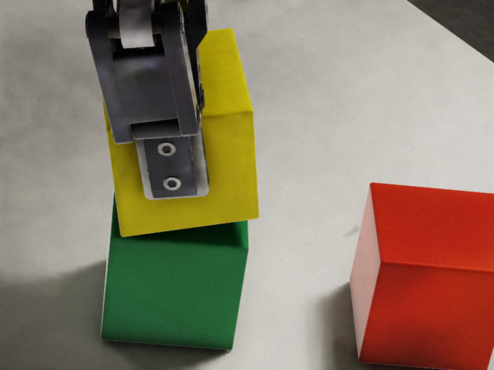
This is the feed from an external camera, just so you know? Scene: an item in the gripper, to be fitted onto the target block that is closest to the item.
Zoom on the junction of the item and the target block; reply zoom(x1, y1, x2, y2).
zoom(60, 50, 350, 340)
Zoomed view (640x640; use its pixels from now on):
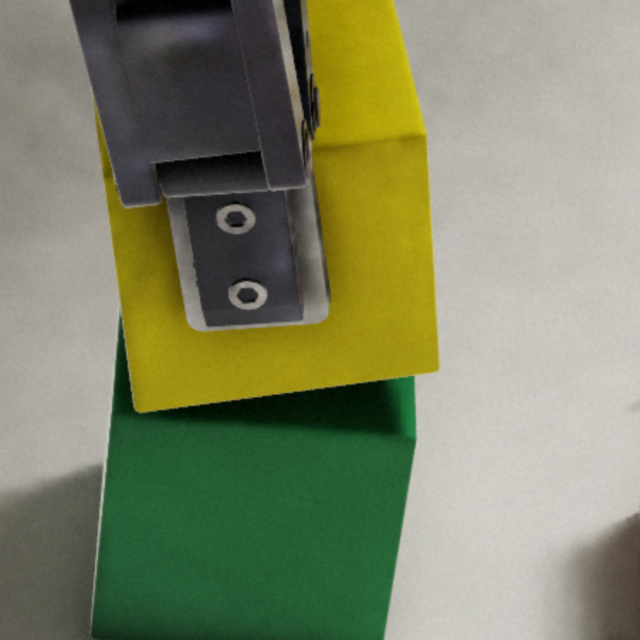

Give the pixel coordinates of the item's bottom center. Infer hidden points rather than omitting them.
(270, 296)

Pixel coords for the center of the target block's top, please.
(267, 333)

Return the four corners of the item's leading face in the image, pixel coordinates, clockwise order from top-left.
(109, 221), (396, 184), (441, 374), (135, 416)

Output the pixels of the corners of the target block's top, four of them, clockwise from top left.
(124, 233), (412, 260), (418, 439), (110, 412)

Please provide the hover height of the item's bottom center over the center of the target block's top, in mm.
8 mm

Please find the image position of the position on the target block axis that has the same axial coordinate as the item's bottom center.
(271, 297)

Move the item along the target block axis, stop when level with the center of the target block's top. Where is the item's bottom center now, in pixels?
(265, 332)

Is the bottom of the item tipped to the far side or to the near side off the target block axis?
far side

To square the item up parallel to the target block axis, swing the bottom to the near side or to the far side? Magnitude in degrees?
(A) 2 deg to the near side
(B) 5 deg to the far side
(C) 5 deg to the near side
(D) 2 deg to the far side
C

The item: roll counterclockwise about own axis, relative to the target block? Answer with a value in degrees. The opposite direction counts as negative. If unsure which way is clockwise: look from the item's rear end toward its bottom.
+8

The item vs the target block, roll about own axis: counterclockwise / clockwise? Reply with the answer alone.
counterclockwise

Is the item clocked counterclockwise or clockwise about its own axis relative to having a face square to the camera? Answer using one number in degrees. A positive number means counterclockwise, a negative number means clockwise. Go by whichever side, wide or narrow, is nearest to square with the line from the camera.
+3

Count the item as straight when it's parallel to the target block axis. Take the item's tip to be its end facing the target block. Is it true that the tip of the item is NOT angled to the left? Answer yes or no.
yes

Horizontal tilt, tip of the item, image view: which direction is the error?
Right
